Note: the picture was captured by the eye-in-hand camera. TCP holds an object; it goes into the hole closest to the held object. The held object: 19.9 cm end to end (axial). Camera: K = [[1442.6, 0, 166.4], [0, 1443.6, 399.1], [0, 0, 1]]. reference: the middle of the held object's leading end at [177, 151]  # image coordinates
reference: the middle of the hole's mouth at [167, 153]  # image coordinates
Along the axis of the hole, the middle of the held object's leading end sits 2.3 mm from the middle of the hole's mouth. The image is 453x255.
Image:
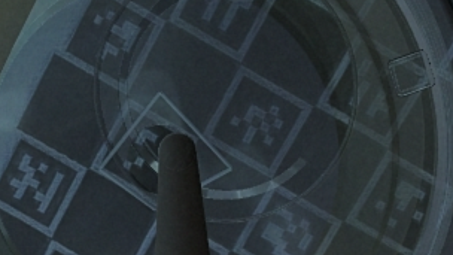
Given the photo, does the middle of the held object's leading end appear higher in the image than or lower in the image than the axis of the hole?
Higher
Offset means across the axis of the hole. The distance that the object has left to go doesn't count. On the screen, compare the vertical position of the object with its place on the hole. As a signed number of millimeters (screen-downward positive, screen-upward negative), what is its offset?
-0.7 mm
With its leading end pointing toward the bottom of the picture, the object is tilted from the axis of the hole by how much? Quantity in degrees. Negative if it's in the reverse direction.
-0.1
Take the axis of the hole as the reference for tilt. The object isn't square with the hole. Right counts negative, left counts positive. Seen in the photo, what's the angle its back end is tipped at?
-8.6°
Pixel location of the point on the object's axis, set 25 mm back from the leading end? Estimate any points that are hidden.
[178, 178]
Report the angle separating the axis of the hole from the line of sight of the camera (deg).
11.9
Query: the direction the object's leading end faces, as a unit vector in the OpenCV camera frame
[0.00, -0.31, 0.95]
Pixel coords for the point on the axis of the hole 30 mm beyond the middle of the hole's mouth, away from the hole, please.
[135, 185]
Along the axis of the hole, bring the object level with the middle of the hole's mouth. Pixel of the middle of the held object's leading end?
[179, 149]
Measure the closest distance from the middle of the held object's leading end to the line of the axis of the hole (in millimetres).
2.0
